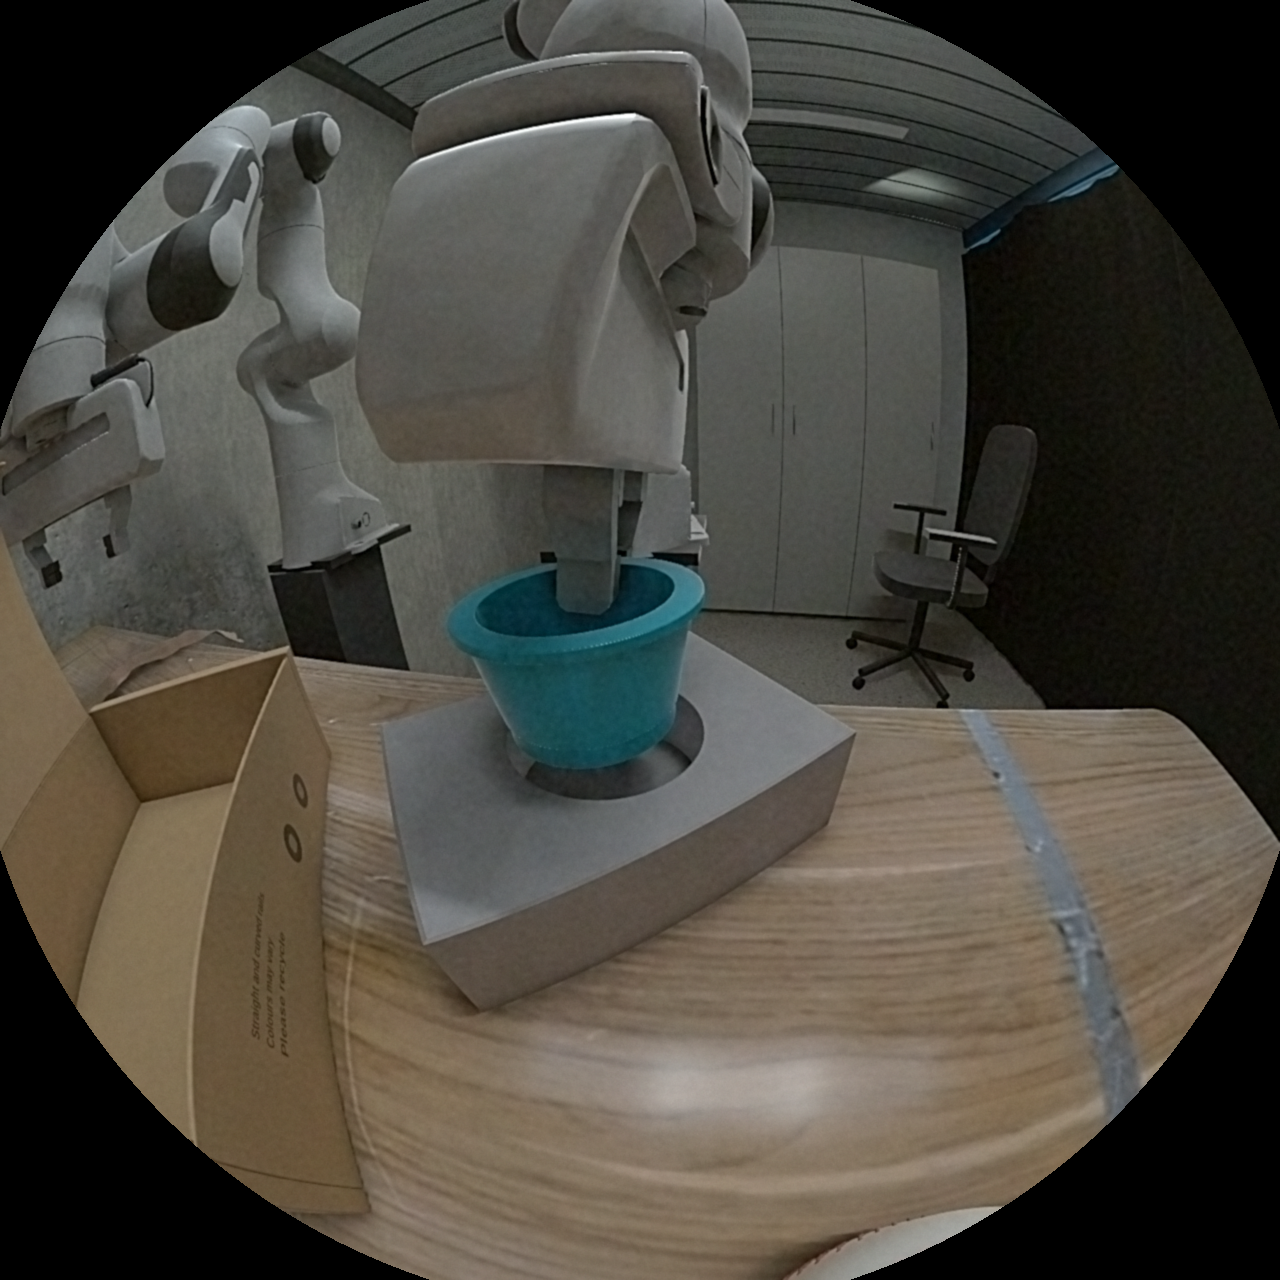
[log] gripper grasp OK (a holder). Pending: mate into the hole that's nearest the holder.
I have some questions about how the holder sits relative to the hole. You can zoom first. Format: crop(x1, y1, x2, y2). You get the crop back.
crop(420, 510, 860, 950)
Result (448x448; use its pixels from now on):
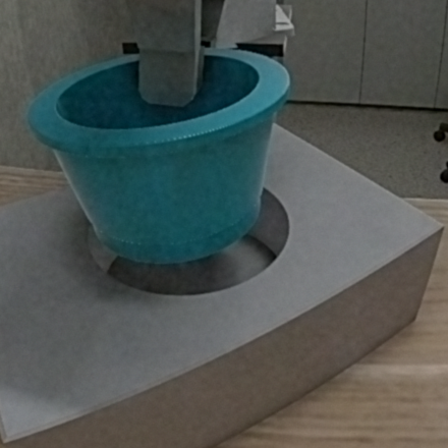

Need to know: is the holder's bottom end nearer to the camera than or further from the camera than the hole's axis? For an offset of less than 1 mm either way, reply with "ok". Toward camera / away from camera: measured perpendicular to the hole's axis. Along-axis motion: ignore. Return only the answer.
Further

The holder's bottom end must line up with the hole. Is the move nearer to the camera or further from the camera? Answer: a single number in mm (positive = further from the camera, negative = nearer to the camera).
-4

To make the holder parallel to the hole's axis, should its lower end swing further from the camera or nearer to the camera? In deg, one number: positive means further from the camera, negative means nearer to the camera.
+1.3

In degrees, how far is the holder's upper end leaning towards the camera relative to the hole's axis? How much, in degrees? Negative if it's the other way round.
-1.3

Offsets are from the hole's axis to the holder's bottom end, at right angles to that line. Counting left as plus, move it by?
-3 mm
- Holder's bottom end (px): [176, 208]
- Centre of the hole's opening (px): [187, 222]
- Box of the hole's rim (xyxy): [88, 171, 289, 295]
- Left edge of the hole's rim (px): [88, 231]
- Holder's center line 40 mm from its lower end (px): [157, 92]
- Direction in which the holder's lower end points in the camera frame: [0.09, 0.90, 0.43]
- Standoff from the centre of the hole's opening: 3 mm
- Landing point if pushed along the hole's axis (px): [176, 216]
